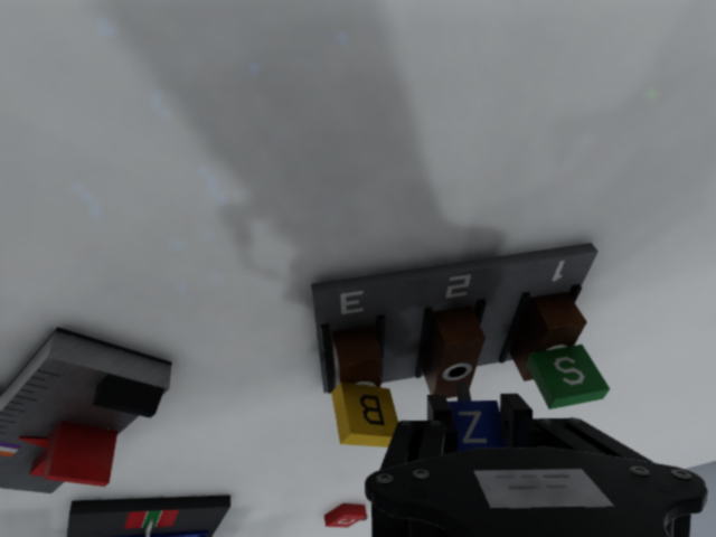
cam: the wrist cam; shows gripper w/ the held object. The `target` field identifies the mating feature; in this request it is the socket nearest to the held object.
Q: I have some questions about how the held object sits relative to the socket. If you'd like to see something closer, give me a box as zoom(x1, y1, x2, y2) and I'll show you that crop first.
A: zoom(420, 350, 540, 470)
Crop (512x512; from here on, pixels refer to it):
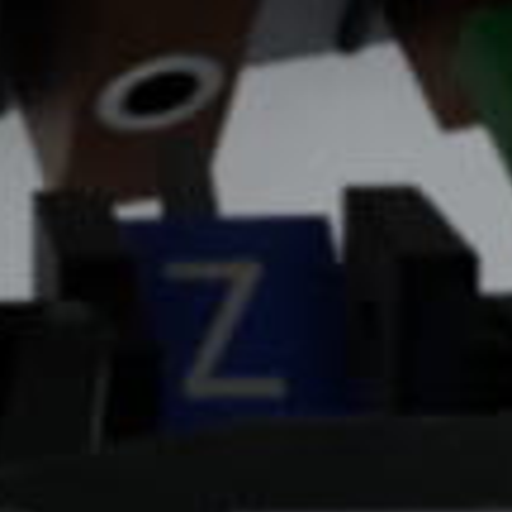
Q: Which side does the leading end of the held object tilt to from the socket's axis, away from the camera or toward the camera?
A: away
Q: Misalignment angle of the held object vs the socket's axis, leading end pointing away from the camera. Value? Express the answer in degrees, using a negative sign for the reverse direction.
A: 4
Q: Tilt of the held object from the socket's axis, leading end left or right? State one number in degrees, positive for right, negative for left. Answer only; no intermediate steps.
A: 9
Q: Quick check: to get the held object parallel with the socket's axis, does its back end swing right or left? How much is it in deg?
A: right, 9°
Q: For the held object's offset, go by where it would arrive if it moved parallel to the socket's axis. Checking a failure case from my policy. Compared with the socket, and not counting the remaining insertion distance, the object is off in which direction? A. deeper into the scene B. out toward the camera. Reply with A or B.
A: A
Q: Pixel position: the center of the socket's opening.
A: (160, 93)
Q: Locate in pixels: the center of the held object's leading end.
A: (177, 143)
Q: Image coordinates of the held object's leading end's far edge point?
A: (181, 155)
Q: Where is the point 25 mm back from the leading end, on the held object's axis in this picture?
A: (219, 368)
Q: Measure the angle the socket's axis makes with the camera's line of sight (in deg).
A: 62°
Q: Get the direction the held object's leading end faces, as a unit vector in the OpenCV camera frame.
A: [-0.01, -0.71, 0.71]
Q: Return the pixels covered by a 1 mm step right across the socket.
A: 9.3
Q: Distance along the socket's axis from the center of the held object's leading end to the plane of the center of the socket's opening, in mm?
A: 5.0 mm
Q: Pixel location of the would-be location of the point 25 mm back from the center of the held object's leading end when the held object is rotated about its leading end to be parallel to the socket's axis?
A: (262, 365)
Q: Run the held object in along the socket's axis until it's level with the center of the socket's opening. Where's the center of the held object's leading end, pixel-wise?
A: (161, 102)
